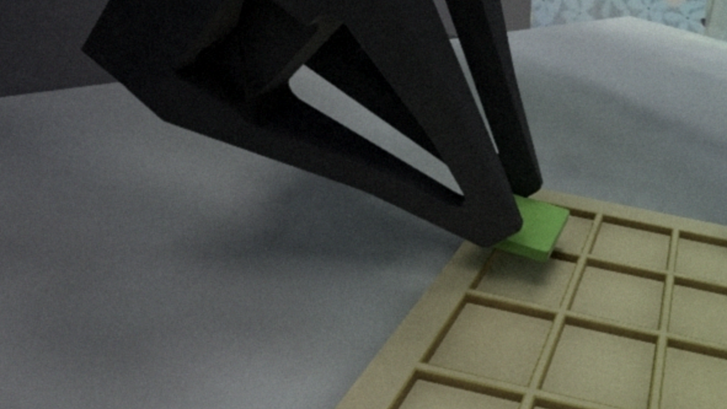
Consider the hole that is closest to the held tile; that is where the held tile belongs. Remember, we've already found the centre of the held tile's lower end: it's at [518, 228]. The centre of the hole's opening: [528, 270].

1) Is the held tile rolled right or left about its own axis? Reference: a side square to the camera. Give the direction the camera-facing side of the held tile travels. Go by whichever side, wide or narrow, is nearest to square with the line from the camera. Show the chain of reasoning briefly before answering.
Across its leading end, its midline runs from [478, 215] to [558, 240]
Square to the camera, that would run from [475, 221] to [559, 234]
So it's rolled about 14° left
=> left

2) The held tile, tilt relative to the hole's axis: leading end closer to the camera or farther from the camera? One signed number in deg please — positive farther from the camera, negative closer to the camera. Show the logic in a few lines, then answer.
Leading end at [518, 228]
10 mm back along its center line: [522, 199]
If it were straight, that would be at [519, 198]
The difference has a component of 0.6 px closer to the camera
At about 1.7 px/mm, that's 0.6 / 1.7 = 0.4 mm
Its rear end leans asin(0.4 / 10) = 2° that way, so its leading end points farther from the camera
=> 2

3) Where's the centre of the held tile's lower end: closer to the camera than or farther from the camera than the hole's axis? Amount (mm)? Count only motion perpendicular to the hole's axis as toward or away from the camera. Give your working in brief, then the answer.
Leading end at [518, 228], hole at [528, 270]
Gap along the axis ≈ 11.0 mm
Pushed straight in, it lands at [517, 258]
Its miss has a component of 12.1 px farther from the camera
Scale that way ≈ 1.92 px/mm
Offset = 12.1 / 1.92 = 6.3 mm
=> 6.3 mm farther

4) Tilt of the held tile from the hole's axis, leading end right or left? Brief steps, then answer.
Leading end at [518, 228]
10 mm back along its center line: [522, 199]
If it were straight, that would be at [519, 198]
The difference has a component of 3.4 px right
At about 3.55 px/mm, that's 3.4 / 3.55 = 1.0 mm
Its rear end leans asin(1.0 / 10) = 6° that way, so its leading end points left
=> left

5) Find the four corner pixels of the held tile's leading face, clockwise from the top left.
[493, 197], [568, 220], [546, 263], [460, 237]

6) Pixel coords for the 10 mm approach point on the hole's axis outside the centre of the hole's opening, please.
[529, 243]

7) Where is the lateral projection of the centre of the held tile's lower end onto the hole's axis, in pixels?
[529, 240]
